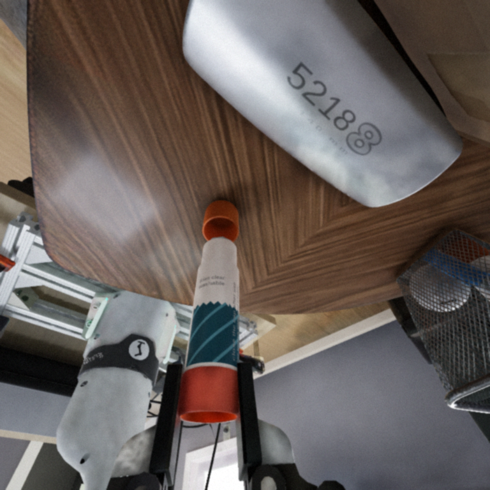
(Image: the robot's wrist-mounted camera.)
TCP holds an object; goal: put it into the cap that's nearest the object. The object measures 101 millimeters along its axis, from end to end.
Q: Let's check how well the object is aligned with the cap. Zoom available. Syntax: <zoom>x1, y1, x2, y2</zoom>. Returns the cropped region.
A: <zoom>90, 180, 300, 390</zoom>
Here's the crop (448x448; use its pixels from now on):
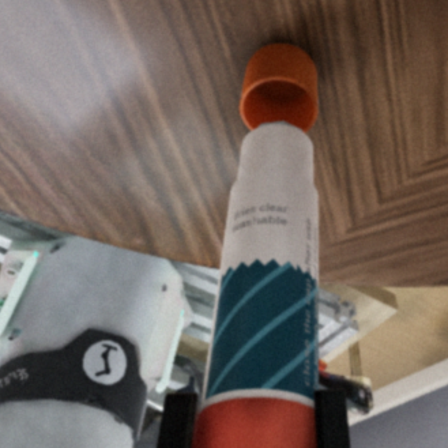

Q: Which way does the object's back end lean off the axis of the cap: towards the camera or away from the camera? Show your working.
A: If it were straight, the object would be seen about 39° from end-on
It's seen about 46° from end-on
Its back end leans 46 - 39 = 7° away from the camera, so its leading end points towards the camera
So: away

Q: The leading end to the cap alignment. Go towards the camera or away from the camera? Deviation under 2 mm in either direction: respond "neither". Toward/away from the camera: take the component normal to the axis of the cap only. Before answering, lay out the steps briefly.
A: Leading end at x=278, y=140, cap at x=278, y=110
Gap along the axis ≈ 7.7 mm
Pushed straight in, it lands at x=279, y=126
Its miss has a component of 16.5 px away from the camera
Scale that way ≈ 2.38 px/mm
Offset = 16.5 / 2.38 = 6.9 mm
So: towards
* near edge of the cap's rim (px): x=281, y=79
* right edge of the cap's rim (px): x=314, y=112
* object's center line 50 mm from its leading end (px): x=269, y=276
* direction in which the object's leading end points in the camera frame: [-0.02, -0.72, 0.69]
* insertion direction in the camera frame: [-0.03, -0.62, 0.78]
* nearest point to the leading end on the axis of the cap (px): x=277, y=124
